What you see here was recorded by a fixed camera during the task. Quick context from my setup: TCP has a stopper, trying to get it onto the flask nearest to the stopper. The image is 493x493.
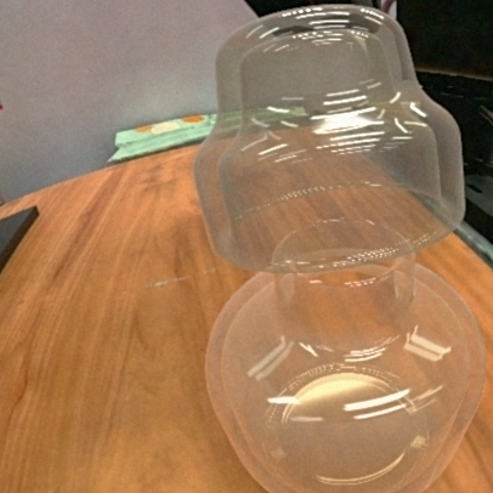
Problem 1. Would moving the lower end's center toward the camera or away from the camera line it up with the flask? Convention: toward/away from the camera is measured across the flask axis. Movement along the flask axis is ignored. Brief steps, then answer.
Lower end at [336, 218], flask at [343, 246]
Gap along the axis ≈ 15.4 mm
Pushed straight on, it lands at [338, 295]
Its miss has a component of 48.8 px toward the camera
Scale that way ≈ 2.92 px/mm
Offset = 48.8 / 2.92 = 16.7 mm
Answer: away

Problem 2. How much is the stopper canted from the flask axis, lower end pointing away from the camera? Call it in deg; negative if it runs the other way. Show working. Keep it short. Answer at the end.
If it were straight, the stopper would be seen about 63° from end-on
It's seen about 72° from end-on
Its top leans 72 - 63 = 9° away from the camera, so its lower end points toward the camera
Answer: -9

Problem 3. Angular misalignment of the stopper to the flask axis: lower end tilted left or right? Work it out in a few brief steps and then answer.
Lower end at [336, 218]
30 mm back along its center line: [304, 22]
If it were straight, that would be at [328, 16]
The difference has a component of 25.1 px left
At about 7.66 px/mm, that's 25.1 / 7.66 = 3.3 mm
Its top leans asin(3.3 / 30) = 6° that way, so its lower end points right
Answer: right

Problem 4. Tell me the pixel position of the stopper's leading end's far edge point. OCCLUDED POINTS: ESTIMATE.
[337, 187]
